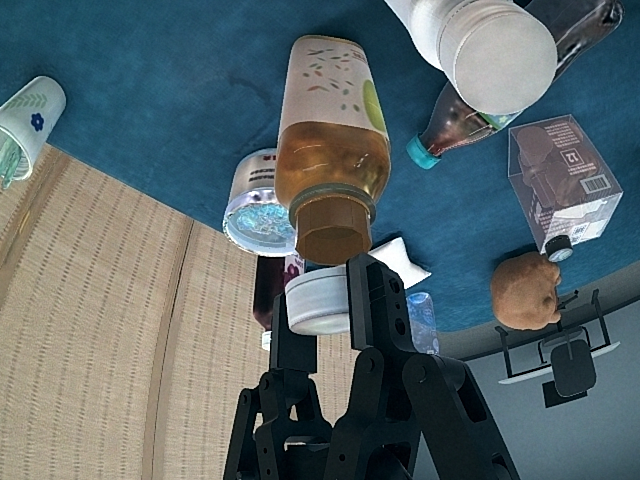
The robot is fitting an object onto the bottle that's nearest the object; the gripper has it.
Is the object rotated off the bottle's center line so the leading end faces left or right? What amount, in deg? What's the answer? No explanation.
left, 5.6°
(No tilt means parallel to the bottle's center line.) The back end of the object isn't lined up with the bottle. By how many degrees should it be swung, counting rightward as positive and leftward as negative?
-5.6°
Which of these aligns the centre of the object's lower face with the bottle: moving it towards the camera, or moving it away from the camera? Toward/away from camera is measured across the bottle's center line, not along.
towards
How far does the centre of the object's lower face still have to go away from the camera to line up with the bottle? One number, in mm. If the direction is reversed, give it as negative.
-7.3
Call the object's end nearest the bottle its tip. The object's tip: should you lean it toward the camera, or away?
away
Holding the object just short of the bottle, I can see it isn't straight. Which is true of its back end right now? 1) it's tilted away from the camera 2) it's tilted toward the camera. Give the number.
1
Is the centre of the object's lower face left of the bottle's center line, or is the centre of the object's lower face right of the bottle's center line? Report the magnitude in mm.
left, 2.0 mm
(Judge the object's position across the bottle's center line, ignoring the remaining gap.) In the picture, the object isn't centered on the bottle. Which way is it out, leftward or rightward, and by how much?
Leftward, 2.0 mm
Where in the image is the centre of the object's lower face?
(330, 285)
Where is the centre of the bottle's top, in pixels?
(333, 247)
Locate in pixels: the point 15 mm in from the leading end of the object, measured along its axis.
(335, 317)
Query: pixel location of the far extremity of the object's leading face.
(331, 298)
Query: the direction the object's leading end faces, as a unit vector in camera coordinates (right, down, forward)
[-0.11, -0.88, 0.47]
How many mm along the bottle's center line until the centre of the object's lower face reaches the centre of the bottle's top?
15.3 mm
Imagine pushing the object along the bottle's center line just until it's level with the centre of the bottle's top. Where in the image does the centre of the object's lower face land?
(329, 255)
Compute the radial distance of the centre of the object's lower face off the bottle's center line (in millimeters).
7.6 mm
